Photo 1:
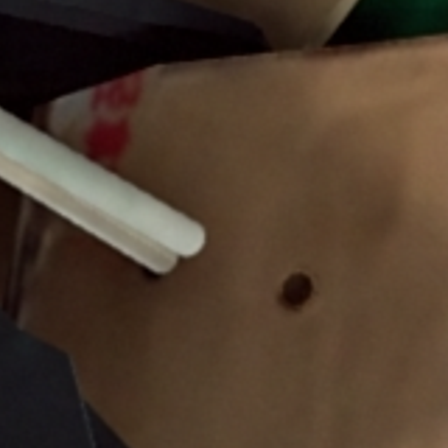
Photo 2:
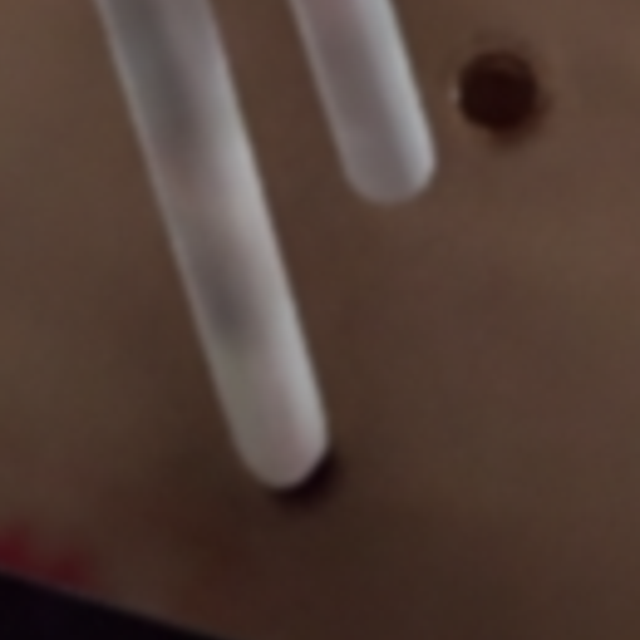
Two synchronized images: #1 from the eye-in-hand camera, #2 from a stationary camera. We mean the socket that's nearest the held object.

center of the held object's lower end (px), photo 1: (193, 241)
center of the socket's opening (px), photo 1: (297, 289)
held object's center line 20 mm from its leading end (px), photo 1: (93, 183)
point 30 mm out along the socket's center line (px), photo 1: (153, 216)
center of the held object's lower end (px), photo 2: (390, 164)
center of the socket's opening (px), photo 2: (496, 91)
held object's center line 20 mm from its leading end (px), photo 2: (361, 69)
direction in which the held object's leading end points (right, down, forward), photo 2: [0.13, 0.25, 0.96]
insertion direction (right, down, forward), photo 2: [0.06, 0.27, 0.96]
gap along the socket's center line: 11.2 mm
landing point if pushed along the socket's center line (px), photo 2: (391, 217)
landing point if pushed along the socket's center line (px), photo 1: (243, 266)
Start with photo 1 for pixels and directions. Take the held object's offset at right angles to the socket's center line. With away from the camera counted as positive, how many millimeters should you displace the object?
-9.0 mm
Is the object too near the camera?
No
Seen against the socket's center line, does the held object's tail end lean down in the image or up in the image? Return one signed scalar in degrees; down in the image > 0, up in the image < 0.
-2
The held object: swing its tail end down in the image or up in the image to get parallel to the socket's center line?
down
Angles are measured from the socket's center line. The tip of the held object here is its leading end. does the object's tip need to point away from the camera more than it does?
yes
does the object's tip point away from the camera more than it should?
no
